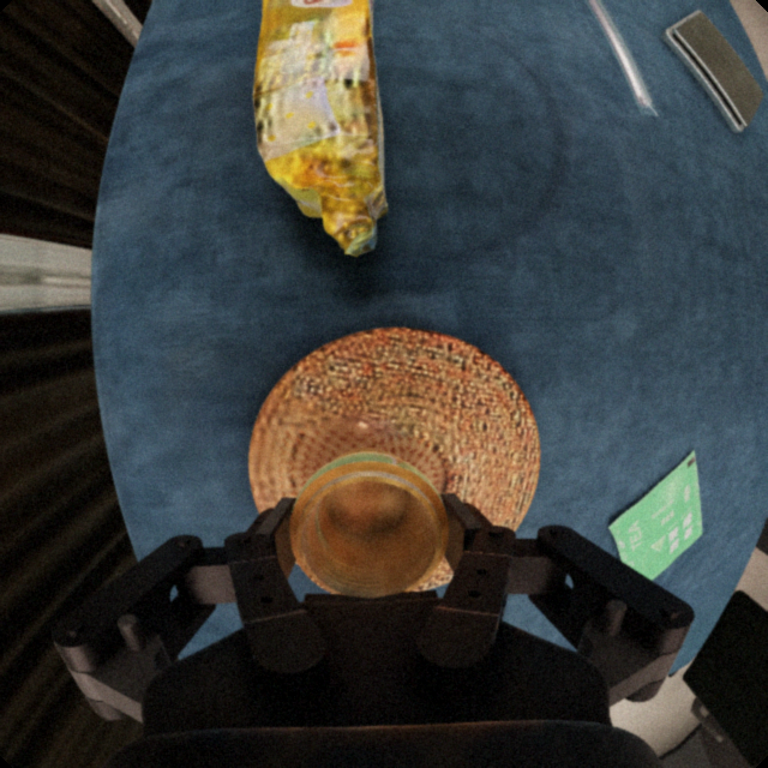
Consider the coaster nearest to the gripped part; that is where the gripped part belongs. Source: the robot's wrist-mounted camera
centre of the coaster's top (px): (396, 484)
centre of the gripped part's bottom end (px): (368, 495)
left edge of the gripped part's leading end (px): (318, 500)
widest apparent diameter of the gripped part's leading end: 100 px
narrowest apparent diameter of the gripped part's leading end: 92 px
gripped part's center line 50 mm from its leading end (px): (369, 542)
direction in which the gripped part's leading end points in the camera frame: [-0.05, -0.04, 1.00]
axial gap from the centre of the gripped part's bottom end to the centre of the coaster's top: 9.7 mm
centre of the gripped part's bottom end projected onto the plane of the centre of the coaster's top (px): (367, 486)

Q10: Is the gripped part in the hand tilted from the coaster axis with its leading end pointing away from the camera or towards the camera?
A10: away

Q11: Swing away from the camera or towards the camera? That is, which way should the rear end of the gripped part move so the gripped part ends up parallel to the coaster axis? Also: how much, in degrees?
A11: away, 8°

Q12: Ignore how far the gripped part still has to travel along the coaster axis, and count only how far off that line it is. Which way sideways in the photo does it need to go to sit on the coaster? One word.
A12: right
